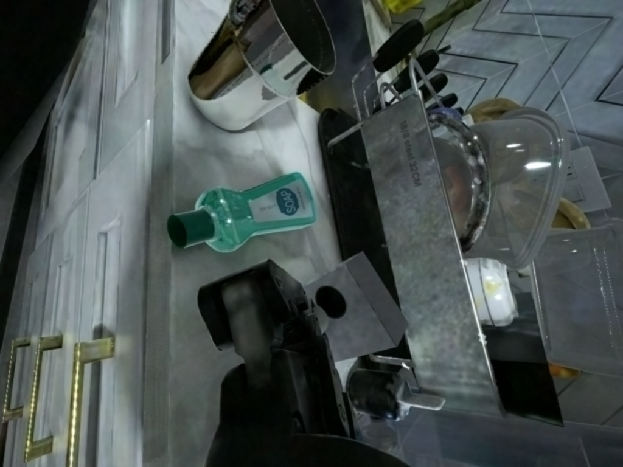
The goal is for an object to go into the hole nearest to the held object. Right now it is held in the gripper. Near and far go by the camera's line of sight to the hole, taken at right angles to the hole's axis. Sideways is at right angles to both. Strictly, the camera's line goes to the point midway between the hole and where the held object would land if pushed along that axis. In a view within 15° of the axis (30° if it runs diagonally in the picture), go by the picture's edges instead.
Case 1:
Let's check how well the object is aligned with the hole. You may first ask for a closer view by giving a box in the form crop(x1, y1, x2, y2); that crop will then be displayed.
crop(280, 270, 380, 370)
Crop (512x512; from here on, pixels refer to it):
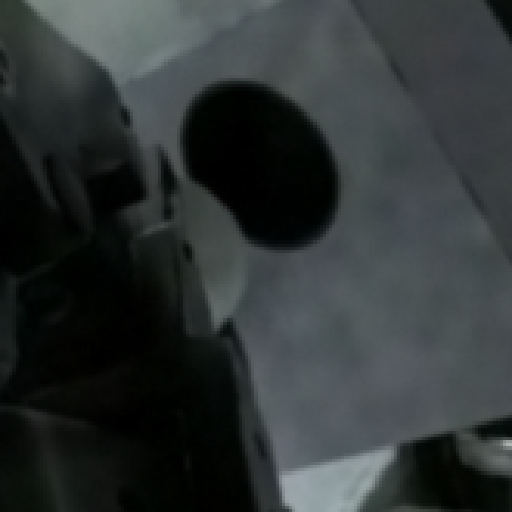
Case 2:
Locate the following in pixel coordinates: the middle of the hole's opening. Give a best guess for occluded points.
(257, 166)
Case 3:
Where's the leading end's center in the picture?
(177, 243)
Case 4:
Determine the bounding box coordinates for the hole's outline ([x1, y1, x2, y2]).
[186, 87, 332, 243]
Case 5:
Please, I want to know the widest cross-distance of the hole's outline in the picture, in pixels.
173 px
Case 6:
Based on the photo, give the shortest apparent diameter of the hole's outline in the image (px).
126 px
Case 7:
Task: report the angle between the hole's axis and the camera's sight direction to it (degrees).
41.8°
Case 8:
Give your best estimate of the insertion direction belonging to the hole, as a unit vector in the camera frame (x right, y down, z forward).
[0.55, -0.25, 0.80]
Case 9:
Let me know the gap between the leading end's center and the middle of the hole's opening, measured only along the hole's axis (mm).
12 mm
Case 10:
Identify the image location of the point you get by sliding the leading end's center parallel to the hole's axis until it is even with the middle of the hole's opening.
(220, 204)
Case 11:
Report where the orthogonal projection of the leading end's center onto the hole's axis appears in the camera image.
(215, 204)
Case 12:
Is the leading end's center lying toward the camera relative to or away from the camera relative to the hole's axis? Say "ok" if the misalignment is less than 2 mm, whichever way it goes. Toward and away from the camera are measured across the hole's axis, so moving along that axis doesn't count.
away
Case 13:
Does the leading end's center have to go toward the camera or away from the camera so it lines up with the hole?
toward
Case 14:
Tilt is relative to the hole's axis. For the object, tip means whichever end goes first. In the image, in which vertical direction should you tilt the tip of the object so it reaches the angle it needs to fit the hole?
Down
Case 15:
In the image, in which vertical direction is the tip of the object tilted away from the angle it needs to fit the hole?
Up
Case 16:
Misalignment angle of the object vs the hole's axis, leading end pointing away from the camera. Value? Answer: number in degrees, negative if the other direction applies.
2.3
